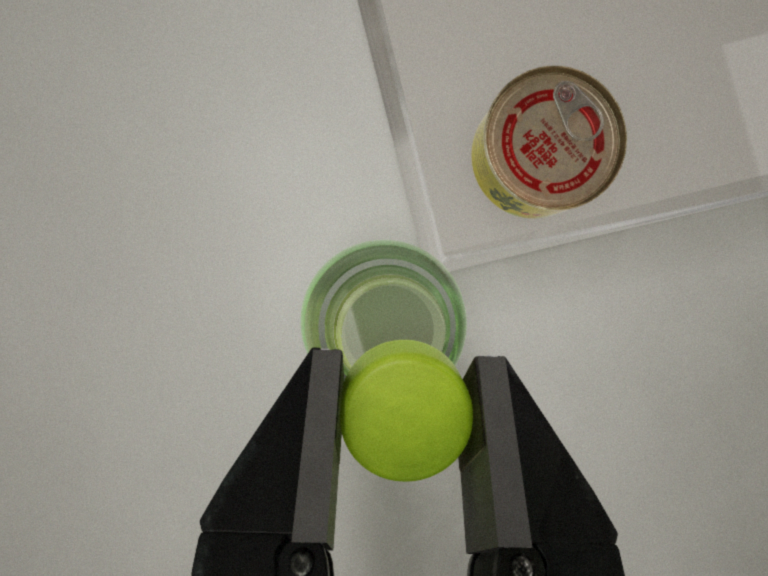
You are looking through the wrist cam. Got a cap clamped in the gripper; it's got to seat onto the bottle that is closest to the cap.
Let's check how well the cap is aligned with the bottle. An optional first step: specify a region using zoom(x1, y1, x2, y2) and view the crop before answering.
zoom(260, 206, 630, 576)
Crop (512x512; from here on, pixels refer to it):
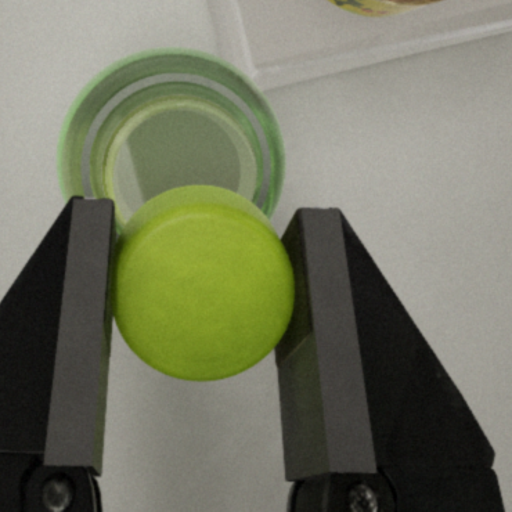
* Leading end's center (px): x=198, y=268
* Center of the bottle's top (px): x=184, y=179
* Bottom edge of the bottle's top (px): x=184, y=252
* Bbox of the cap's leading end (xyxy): [112, 184, 282, 348]
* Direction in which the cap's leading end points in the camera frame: [-0.03, -0.12, 0.99]
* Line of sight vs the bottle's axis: 7 degrees
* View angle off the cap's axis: 22 degrees

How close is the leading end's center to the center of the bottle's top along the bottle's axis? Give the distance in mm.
Unclear from nearly end-on: probably 0 to 5 mm. A look from the side would help.
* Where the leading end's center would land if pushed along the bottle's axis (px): x=196, y=265

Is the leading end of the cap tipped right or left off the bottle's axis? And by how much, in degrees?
0 degrees

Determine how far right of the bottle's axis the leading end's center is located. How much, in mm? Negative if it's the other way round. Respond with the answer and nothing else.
2

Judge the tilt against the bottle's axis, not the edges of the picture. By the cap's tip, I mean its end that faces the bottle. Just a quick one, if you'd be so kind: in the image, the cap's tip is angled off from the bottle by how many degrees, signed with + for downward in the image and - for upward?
-8°

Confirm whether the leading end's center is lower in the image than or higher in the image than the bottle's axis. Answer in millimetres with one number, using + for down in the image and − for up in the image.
15

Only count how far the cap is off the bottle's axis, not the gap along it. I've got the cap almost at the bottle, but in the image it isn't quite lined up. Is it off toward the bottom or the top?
bottom
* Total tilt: 8 degrees
